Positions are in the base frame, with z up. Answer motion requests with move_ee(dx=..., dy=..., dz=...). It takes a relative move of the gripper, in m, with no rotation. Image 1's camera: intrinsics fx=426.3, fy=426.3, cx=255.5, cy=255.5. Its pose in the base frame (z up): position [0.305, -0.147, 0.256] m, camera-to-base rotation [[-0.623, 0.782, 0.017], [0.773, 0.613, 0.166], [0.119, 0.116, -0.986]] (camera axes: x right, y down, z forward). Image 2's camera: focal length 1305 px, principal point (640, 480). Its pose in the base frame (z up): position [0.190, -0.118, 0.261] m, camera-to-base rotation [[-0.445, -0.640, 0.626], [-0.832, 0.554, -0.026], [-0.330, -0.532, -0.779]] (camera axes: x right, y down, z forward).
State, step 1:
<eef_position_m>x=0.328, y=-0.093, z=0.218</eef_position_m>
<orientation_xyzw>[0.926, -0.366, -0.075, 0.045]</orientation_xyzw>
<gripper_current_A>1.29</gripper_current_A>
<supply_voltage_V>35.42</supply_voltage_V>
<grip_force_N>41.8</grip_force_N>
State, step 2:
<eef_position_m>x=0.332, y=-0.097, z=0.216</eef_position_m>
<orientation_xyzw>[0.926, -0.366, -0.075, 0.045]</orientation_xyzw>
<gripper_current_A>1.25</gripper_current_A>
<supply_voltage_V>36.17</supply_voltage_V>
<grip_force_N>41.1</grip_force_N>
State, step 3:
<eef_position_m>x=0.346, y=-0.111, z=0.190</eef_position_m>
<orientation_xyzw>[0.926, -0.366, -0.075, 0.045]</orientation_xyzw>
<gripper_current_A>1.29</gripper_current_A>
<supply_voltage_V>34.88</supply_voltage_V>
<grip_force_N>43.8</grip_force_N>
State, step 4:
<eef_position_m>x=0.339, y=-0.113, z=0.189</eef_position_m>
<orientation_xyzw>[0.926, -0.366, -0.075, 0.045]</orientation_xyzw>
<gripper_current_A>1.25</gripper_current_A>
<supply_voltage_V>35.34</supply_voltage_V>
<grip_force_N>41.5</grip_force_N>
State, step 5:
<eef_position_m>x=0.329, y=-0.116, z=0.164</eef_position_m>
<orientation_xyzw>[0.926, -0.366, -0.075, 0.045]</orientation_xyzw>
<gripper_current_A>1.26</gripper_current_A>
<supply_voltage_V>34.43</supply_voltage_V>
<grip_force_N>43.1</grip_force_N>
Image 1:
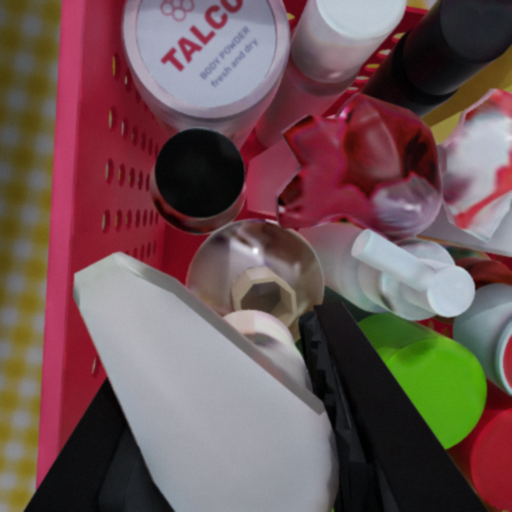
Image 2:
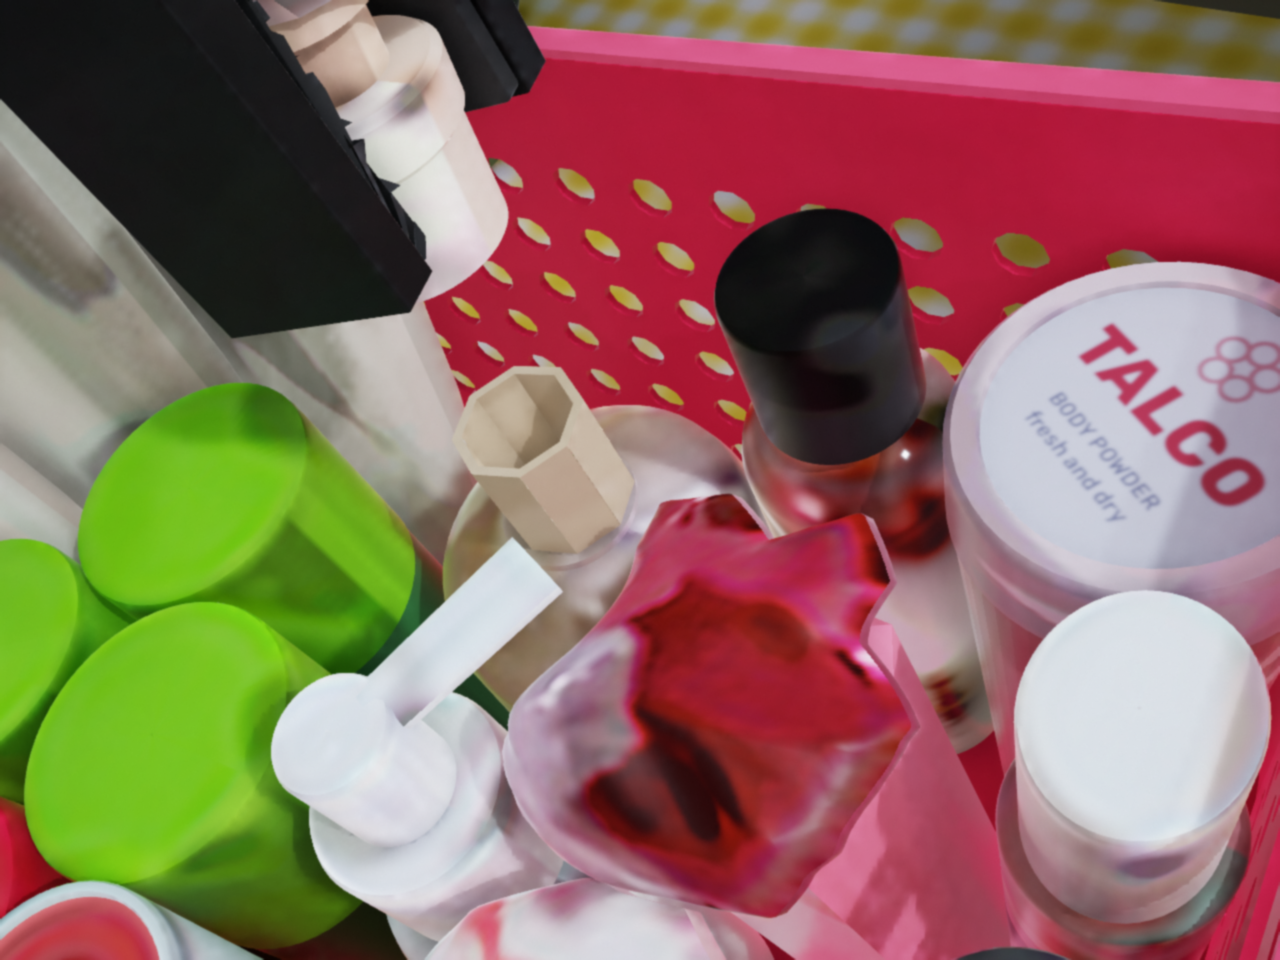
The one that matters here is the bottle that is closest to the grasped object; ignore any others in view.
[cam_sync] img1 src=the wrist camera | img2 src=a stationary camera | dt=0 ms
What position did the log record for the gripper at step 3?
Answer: x=0.346, y=-0.111, z=0.190
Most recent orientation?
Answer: [0.926, -0.366, -0.075, 0.045]
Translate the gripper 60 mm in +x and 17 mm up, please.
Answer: move_ee(dx=0.060, dy=0.000, dz=0.017)
